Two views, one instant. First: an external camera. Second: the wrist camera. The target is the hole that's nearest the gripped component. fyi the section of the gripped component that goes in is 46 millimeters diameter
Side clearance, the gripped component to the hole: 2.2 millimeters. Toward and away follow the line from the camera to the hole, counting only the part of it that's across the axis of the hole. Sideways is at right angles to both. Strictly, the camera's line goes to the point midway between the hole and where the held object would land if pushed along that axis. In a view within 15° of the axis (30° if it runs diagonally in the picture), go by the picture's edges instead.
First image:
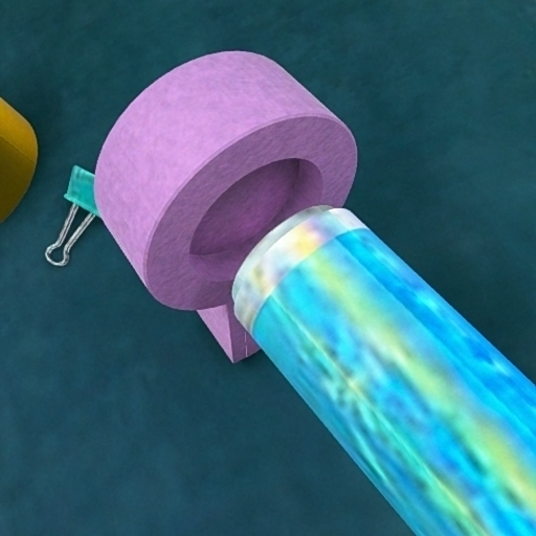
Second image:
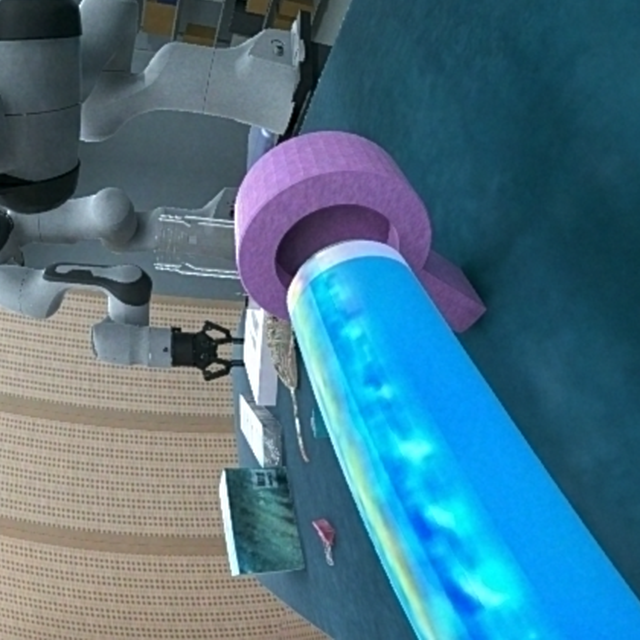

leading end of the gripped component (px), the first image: [285, 256]
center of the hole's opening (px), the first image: [259, 224]
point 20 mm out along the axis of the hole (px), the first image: [296, 268]
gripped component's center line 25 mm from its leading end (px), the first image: [341, 316]
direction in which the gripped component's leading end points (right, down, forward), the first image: [-0.61, -0.68, 0.41]
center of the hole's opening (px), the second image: [338, 258]
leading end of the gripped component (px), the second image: [345, 284]
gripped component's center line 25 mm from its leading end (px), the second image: [368, 331]
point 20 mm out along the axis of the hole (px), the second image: [350, 292]
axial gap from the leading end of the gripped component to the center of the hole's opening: 14.9 mm
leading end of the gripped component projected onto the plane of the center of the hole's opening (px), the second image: [337, 259]
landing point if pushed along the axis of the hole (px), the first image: [258, 224]
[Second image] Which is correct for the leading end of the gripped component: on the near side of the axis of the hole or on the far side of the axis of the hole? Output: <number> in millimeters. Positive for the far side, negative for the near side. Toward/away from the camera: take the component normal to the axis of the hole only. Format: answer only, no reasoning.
0.1
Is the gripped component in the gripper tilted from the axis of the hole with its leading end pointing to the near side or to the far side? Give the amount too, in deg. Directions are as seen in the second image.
far side, 1 degree
